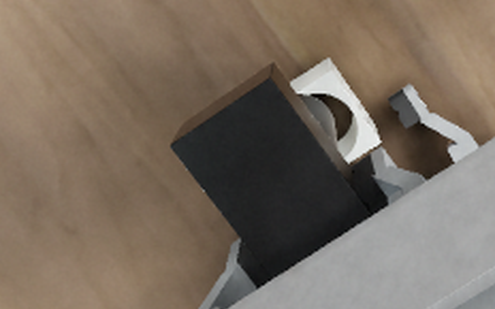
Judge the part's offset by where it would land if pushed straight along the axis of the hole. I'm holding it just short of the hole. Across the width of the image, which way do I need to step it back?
To the right.
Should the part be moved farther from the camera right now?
Yes
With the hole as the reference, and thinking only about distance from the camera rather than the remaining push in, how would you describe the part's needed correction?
Further from the camera
